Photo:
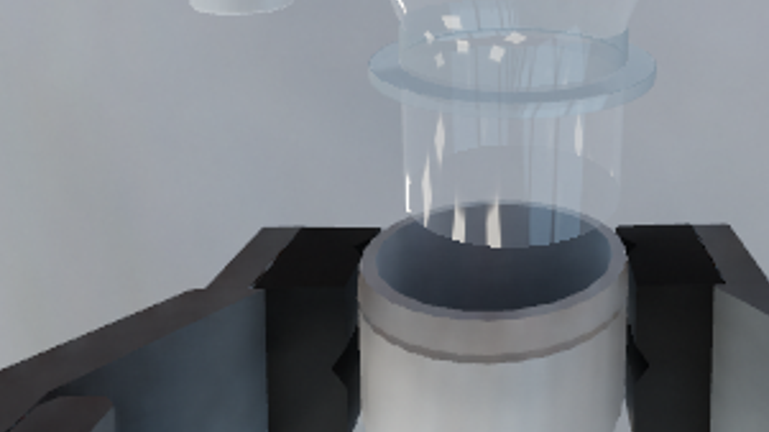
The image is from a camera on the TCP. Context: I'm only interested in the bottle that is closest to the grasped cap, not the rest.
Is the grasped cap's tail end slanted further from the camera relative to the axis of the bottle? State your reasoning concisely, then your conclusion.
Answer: Leading end at (495, 248)
10 mm back along its center line: (495, 331)
If it were straight, that would be at (495, 324)
The difference has a component of 7.2 px nearer to the camera
At about 5.77 px/mm, that's 7.2 / 5.77 = 1.2 mm
Its tail end leans asin(1.2 / 10) = 7° that way, so its leading end points further from the camera
Answer: No
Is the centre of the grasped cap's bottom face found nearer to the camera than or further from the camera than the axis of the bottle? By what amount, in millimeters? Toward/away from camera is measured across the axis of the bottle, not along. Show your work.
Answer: Leading end at (495, 248), bottle at (514, 72)
Gap along the axis ≈ 20.5 mm
Pushed straight on, it lands at (497, 81)
Its miss has a component of 8.2 px nearer to the camera
Scale that way ≈ 2.57 px/mm
Offset = 8.2 / 2.57 = 3.2 mm
Answer: Nearer, 3.2 mm
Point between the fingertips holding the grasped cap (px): (500, 272)
